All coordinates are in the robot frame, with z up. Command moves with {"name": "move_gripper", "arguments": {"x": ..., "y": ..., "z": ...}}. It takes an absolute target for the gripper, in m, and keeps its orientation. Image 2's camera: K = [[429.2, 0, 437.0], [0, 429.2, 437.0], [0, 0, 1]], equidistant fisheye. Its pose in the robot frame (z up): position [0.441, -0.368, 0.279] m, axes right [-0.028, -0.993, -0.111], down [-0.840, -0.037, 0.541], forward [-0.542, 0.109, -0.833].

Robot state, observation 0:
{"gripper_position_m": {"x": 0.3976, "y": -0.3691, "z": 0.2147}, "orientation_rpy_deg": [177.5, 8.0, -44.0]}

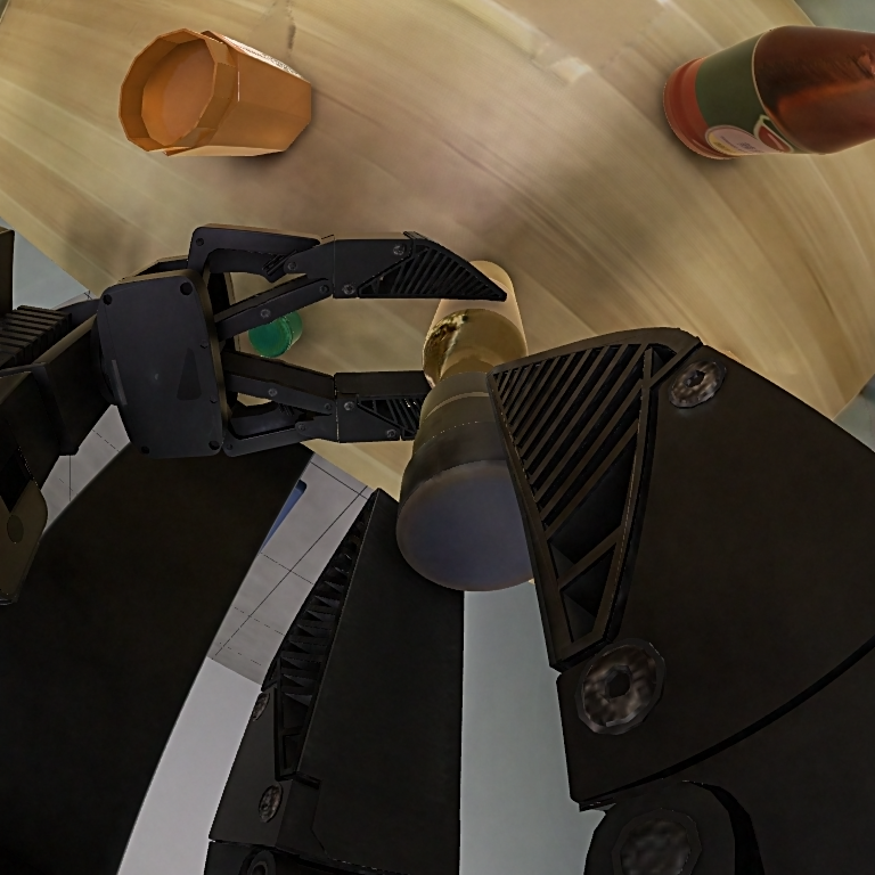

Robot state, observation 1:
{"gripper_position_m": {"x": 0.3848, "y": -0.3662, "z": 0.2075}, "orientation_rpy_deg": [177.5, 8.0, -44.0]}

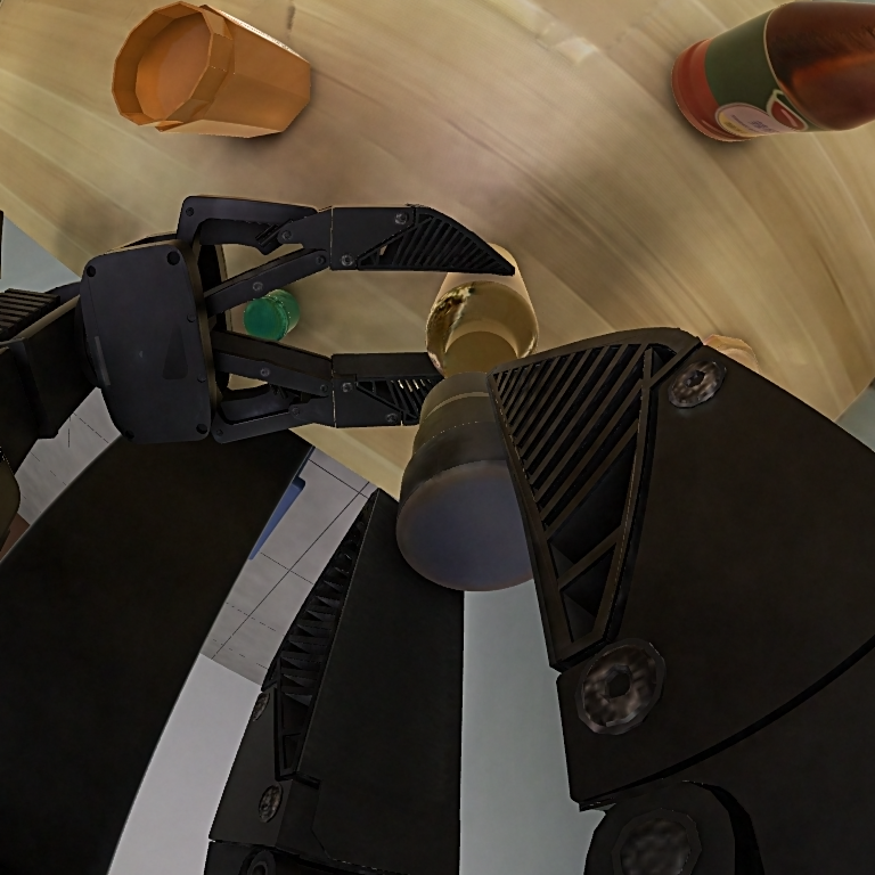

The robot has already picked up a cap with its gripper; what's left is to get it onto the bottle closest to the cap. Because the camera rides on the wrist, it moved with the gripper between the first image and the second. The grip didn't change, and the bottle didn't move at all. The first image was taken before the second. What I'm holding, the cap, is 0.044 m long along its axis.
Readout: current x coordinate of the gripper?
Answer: 0.3848 m
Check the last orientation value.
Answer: [177.5, 8.0, -44.0]
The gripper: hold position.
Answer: {"name": "move_gripper", "arguments": {"x": 0.3848, "y": -0.3662, "z": 0.2075}}
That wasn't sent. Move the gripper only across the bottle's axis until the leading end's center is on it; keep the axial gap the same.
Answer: {"name": "move_gripper", "arguments": {"x": 0.3856, "y": -0.3680, "z": 0.2075}}
